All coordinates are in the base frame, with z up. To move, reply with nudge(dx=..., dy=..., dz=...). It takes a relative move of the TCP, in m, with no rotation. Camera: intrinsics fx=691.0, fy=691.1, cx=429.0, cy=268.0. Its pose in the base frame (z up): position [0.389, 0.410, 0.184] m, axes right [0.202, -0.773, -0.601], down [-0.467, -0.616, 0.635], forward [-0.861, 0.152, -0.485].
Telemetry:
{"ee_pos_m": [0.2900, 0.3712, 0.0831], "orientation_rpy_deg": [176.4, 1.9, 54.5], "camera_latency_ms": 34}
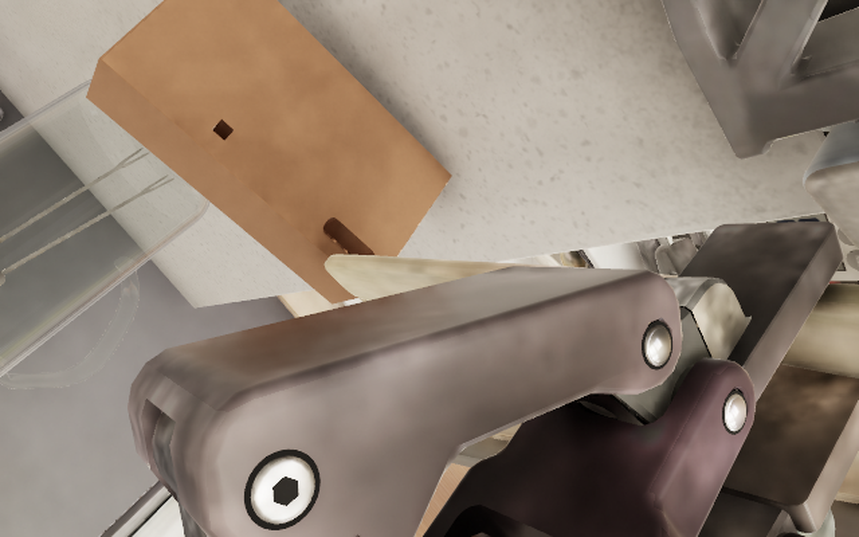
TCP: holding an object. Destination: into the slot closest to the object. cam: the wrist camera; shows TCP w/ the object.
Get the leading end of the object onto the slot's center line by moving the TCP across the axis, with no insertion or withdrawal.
nudge(dx=0.0026, dy=0.0051, dz=-0.0155)
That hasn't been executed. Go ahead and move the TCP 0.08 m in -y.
nudge(dx=0.0000, dy=-0.0800, dz=0.0000)
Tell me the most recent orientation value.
[176.4, 1.9, 54.5]
